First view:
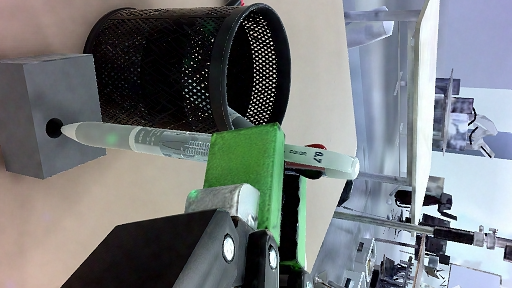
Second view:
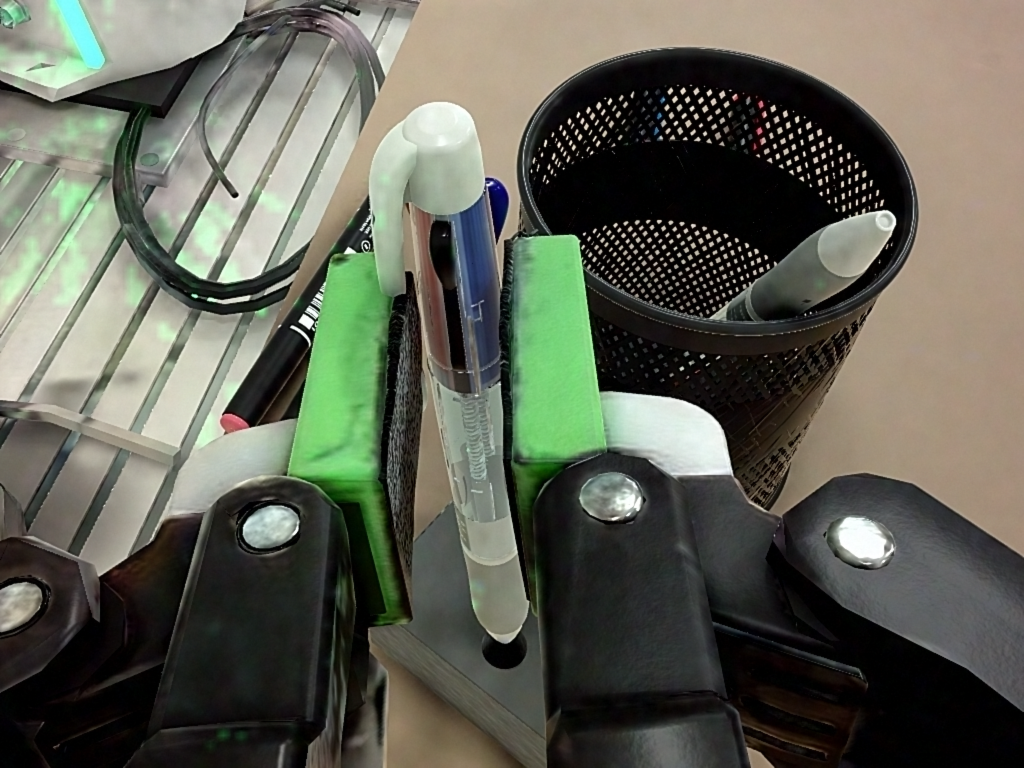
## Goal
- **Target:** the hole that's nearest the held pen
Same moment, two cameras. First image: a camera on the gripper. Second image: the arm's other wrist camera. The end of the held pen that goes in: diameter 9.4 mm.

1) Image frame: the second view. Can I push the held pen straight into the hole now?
No. Tilt the held pen's tail end 4° right and 3° to the far side, pivoting on its leading end. Then push it straight in.
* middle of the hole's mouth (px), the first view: (54, 128)
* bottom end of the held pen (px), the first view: (63, 129)
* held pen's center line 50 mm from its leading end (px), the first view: (137, 139)
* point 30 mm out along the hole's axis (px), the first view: (99, 134)
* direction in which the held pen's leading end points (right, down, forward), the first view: [-0.84, -0.10, 0.53]
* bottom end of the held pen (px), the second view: (505, 636)
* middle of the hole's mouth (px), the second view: (504, 646)
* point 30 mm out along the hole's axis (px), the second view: (510, 590)
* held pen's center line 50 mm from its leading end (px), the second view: (492, 539)
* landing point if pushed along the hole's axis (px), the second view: (504, 647)
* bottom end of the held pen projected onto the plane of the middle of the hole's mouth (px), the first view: (54, 128)

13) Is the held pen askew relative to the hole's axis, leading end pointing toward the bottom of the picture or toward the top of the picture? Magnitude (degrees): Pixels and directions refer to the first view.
down, 1°
